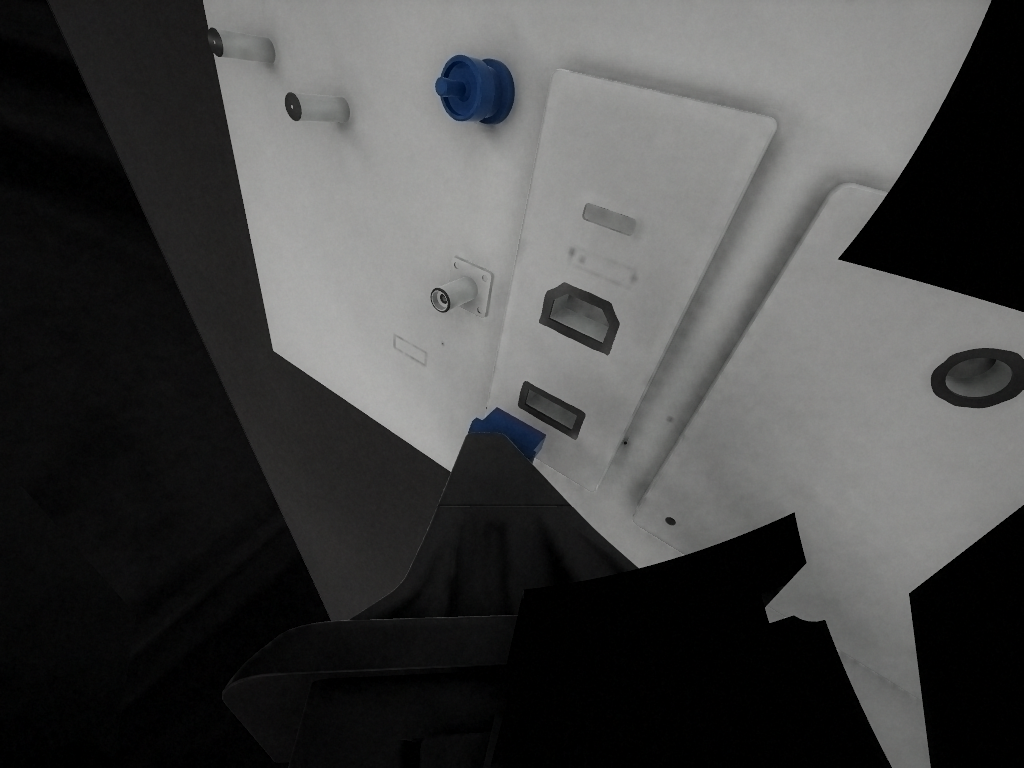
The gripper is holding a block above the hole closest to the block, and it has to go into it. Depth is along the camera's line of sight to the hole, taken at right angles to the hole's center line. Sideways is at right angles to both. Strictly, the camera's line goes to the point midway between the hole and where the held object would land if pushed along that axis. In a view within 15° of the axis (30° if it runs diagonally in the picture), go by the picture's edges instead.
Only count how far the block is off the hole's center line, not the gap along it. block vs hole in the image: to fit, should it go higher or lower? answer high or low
low
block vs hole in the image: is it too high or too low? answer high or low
high
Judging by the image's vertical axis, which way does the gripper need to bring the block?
Down
